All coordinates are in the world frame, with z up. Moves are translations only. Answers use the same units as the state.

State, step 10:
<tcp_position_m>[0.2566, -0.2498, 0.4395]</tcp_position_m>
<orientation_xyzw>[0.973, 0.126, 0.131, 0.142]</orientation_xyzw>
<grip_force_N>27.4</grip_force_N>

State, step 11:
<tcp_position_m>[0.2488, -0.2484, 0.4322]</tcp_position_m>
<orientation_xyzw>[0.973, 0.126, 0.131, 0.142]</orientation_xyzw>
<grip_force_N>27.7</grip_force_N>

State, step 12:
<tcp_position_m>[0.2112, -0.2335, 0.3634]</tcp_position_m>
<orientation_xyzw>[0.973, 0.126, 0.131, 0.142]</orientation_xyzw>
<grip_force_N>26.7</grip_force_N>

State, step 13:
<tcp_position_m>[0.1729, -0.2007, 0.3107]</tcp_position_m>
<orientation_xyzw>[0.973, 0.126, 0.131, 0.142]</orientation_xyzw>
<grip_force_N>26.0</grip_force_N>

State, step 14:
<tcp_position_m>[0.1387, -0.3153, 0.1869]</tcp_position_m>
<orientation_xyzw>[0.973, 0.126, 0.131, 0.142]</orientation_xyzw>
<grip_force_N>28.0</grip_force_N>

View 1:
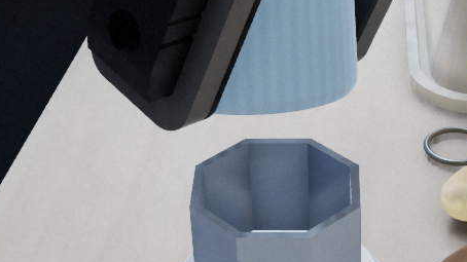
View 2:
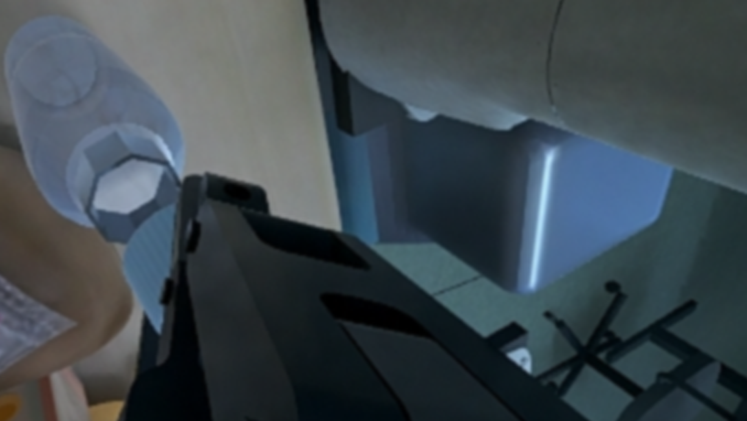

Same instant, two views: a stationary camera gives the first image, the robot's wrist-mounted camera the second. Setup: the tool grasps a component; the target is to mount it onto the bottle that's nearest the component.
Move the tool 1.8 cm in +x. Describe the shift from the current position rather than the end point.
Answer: [0.0180, 0.0000, 0.0000]

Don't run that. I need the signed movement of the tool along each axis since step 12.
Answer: [-0.0725, -0.0818, -0.1765]
